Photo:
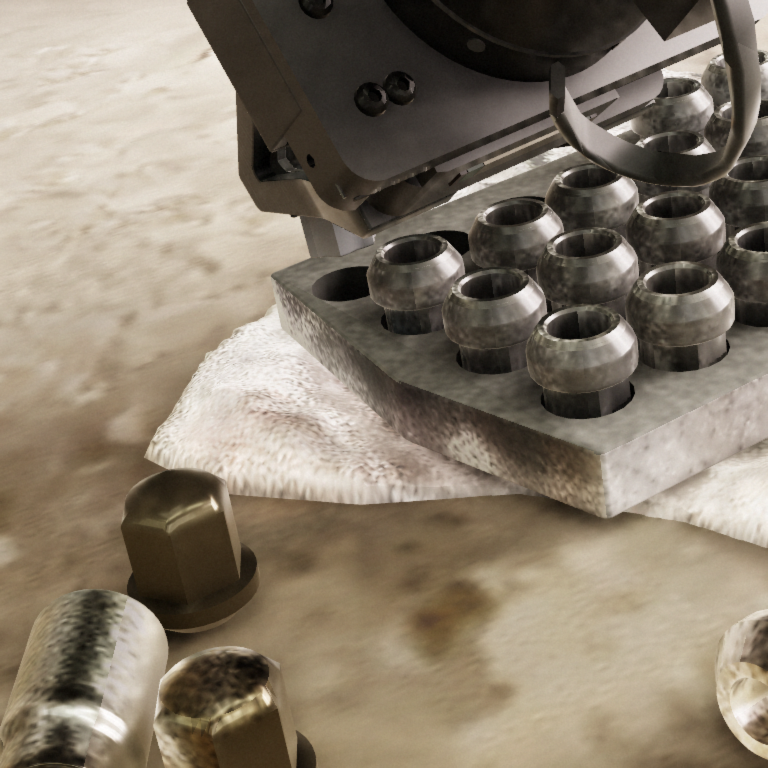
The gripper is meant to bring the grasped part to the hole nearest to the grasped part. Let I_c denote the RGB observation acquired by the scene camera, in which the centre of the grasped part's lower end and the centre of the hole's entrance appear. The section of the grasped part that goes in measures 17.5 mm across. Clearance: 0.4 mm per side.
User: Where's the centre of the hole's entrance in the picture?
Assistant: (349, 284)

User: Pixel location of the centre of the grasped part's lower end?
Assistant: (343, 246)

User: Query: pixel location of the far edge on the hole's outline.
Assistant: (347, 268)

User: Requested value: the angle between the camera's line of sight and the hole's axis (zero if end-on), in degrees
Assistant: 66 degrees

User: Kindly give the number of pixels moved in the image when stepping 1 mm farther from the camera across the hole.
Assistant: 1.7

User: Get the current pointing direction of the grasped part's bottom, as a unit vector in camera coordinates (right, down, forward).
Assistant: [0.23, 0.91, 0.35]

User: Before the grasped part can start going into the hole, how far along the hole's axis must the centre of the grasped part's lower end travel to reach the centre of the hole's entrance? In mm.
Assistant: 10 mm

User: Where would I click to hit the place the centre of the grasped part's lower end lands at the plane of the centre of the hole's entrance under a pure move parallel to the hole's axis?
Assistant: (350, 283)

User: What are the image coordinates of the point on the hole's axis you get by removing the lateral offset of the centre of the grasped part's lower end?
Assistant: (343, 246)

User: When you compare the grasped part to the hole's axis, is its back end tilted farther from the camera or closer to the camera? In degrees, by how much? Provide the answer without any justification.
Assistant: Farther, 7 degrees

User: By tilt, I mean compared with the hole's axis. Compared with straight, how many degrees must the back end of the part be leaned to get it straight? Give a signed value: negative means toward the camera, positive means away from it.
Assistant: -7°

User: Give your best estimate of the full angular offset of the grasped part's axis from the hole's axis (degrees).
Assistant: 8 degrees
